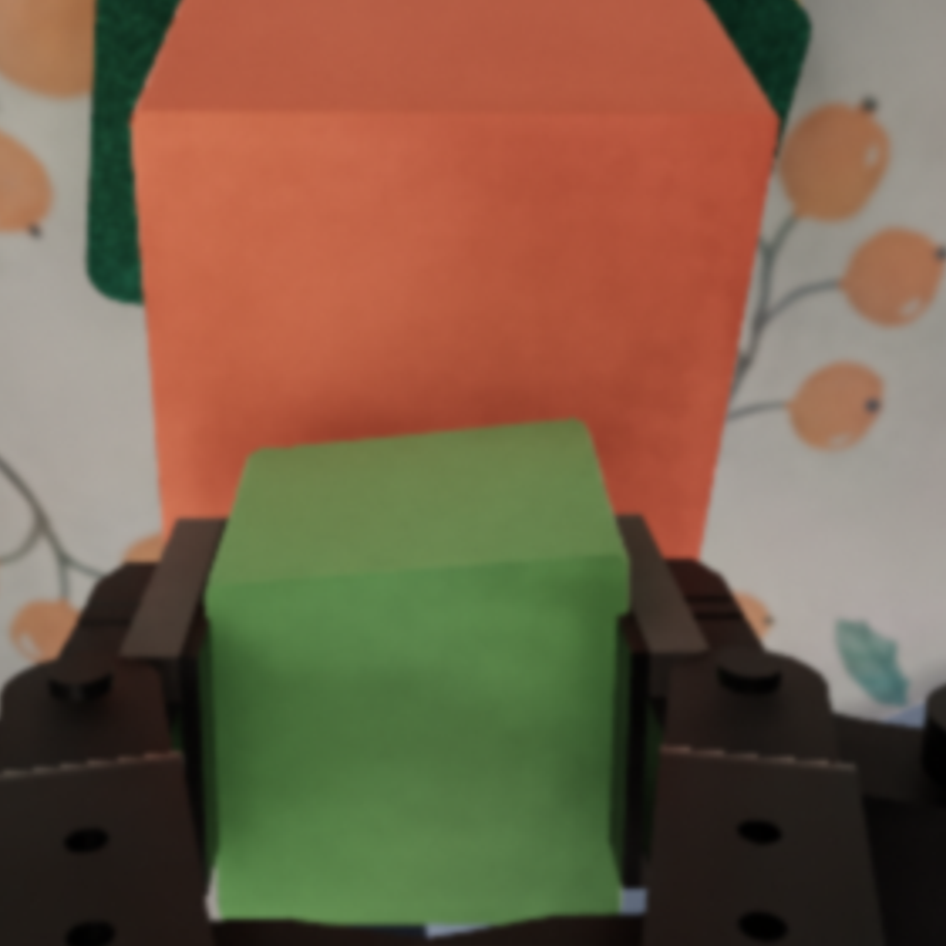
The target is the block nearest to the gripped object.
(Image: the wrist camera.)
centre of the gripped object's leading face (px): (416,577)
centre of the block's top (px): (444,396)
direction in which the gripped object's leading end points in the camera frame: [-0.03, -0.26, 0.97]
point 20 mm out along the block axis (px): (449,495)
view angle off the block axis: 32°
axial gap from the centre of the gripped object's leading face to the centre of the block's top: 16.1 mm
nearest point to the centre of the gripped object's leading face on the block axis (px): (448,474)
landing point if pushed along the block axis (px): (415,494)

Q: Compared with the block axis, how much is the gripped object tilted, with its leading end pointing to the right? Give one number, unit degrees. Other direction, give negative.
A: -1

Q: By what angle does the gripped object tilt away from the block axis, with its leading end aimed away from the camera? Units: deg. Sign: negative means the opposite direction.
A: 16

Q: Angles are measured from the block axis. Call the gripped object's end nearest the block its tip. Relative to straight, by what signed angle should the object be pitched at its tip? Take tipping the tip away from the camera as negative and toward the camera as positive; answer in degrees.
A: +16°

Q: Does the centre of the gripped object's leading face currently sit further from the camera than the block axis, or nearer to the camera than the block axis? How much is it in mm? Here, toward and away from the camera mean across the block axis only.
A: further, 14.1 mm

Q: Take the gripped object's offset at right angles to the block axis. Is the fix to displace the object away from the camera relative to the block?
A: No

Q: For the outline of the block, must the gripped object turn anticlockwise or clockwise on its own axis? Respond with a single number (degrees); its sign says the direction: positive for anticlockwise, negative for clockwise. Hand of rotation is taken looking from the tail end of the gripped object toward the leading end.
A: -1
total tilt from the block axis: 16°
